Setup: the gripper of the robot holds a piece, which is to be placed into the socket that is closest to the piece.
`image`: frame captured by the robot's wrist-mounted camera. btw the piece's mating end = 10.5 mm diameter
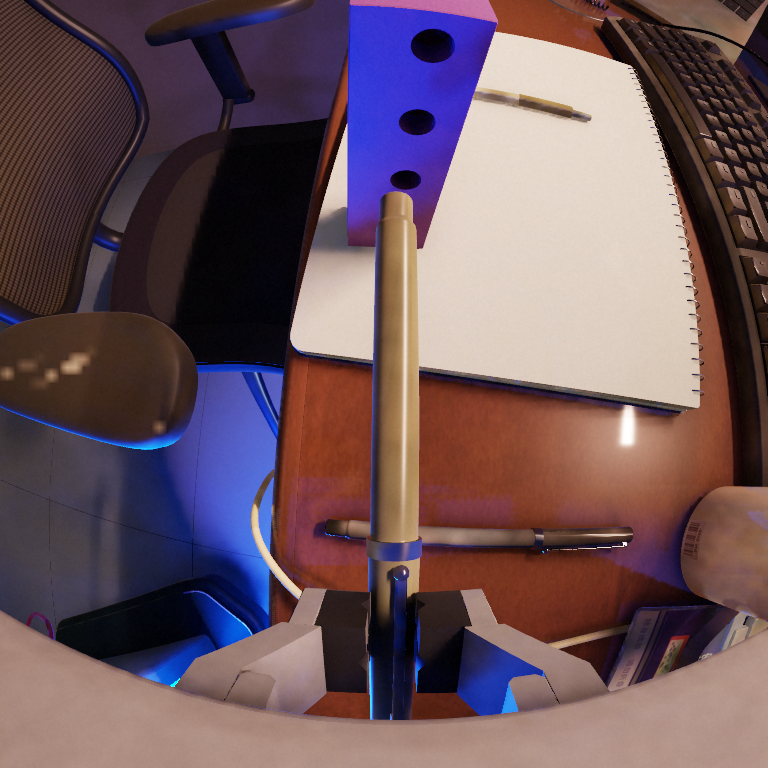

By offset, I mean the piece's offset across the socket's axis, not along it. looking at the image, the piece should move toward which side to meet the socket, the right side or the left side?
the right side
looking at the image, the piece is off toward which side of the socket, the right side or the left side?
the left side
